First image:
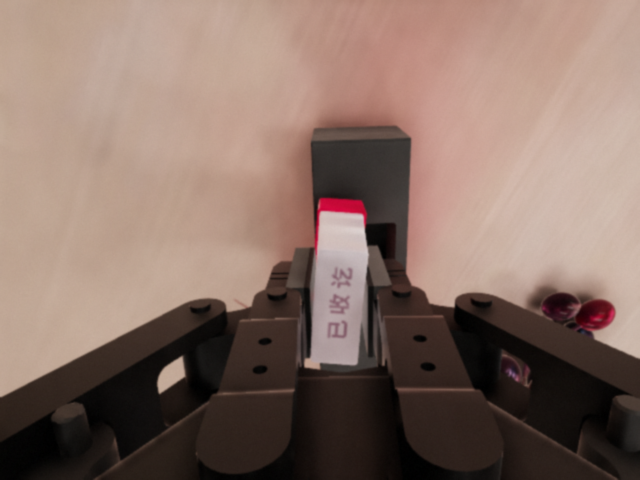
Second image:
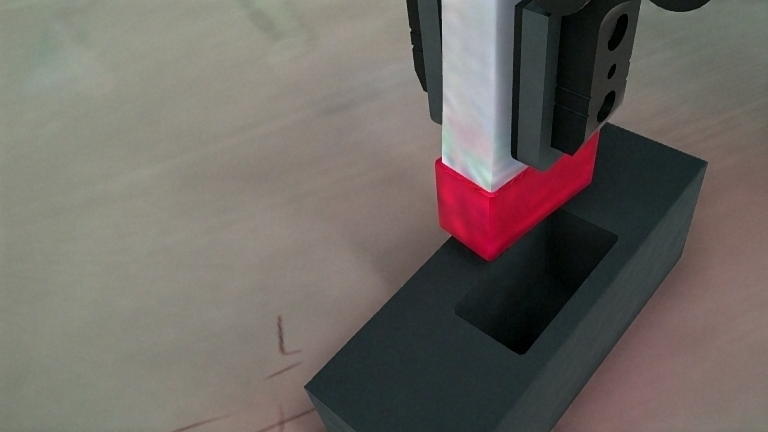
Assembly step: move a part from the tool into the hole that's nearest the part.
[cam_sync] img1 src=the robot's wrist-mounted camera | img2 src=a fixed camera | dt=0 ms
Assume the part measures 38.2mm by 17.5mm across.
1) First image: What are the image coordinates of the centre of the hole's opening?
(371, 268)

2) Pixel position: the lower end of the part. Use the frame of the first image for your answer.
(336, 244)

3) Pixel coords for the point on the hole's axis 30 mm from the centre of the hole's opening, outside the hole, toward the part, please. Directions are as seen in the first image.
(379, 302)

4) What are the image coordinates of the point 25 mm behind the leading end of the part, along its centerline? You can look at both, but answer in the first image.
(337, 263)

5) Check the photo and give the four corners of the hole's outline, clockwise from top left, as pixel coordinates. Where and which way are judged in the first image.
(348, 224), (396, 222), (393, 309), (349, 310)

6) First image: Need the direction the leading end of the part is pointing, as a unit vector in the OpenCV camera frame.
[0.03, -0.27, 0.96]

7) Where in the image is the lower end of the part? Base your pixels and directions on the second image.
(516, 203)

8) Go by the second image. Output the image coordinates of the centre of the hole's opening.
(537, 273)

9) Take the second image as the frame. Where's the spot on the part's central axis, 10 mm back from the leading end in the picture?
(518, 173)

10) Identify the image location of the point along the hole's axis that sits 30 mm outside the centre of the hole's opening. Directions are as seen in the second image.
(538, 185)

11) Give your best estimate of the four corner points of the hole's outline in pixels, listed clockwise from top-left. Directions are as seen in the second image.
(549, 202), (620, 237), (522, 357), (450, 310)

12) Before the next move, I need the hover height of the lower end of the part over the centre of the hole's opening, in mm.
3.4 mm

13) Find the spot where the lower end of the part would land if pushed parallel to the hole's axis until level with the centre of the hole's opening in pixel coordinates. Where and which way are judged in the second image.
(516, 212)

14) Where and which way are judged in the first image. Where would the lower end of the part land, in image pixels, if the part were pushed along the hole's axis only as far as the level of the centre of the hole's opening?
(336, 241)

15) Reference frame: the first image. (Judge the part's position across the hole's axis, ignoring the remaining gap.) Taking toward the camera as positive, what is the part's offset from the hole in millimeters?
14.3 mm

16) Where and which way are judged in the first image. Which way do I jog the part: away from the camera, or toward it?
away

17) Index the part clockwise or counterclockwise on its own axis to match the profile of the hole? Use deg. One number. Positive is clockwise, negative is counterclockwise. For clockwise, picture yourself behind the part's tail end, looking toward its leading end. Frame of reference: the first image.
-6

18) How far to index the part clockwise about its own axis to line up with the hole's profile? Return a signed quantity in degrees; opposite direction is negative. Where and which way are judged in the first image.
-6

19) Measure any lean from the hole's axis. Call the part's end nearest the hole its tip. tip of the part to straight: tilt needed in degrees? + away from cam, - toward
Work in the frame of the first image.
-5°

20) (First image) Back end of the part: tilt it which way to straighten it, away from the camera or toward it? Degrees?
Away from the camera, 5°

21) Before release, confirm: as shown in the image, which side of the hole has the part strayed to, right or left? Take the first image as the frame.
Left

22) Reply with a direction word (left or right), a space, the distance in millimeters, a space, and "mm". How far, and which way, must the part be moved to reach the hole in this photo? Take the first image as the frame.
right 13.0 mm

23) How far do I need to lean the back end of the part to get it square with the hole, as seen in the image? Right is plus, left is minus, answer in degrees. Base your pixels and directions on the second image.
-3°

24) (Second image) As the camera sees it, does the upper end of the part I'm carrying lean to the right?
Yes

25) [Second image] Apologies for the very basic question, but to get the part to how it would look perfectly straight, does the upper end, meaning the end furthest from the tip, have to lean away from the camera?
No

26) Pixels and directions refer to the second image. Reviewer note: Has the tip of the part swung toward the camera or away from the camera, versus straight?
The tip has swung 5° toward the camera.
